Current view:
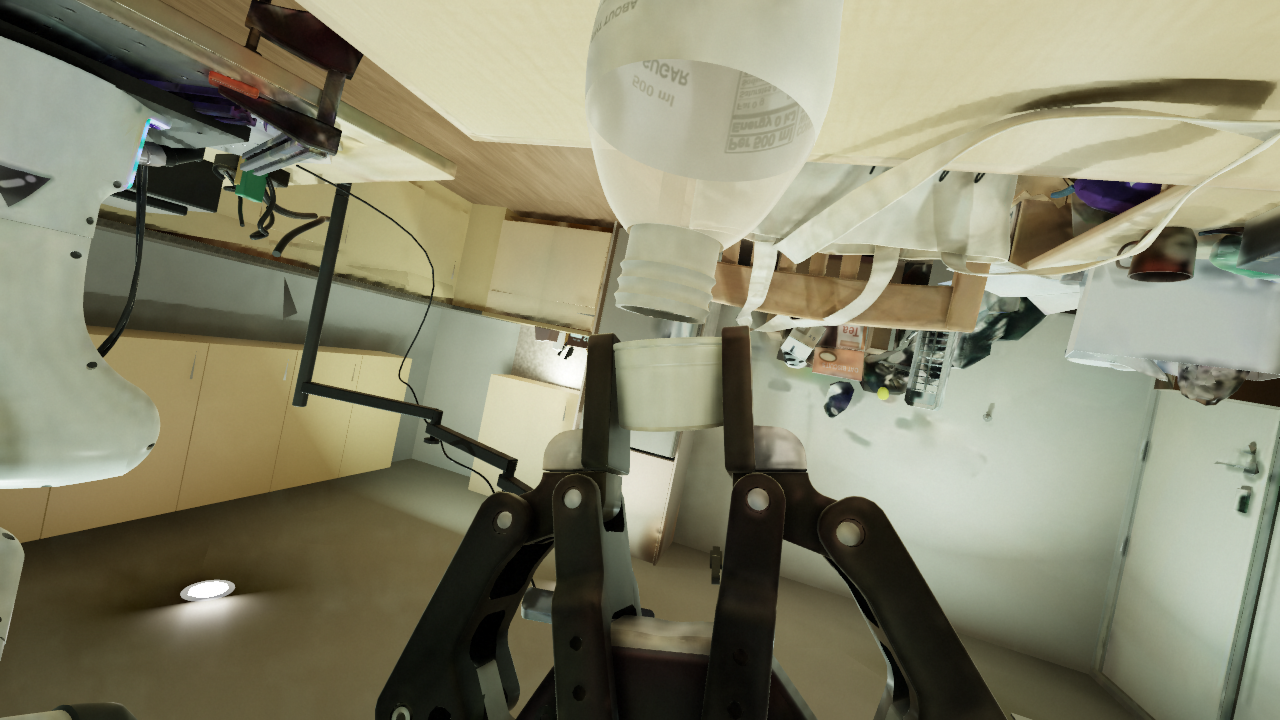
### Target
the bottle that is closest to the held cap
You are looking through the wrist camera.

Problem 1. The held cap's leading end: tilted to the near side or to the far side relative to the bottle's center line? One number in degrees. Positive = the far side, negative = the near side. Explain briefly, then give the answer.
If it were straight, the held cap would be seen about 87° from end-on
It's seen about 86° from end-on
Its rear end leans 87 - 86 = 1° to the near side, so its leading end points to the far side
=> 1
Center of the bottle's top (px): (659, 314)
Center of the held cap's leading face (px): (670, 341)
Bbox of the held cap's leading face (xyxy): [612, 336, 728, 346]
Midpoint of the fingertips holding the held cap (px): (672, 340)
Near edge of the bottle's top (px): (659, 309)
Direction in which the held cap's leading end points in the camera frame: [-0.05, -1.00, 0.03]
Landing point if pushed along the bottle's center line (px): (674, 318)
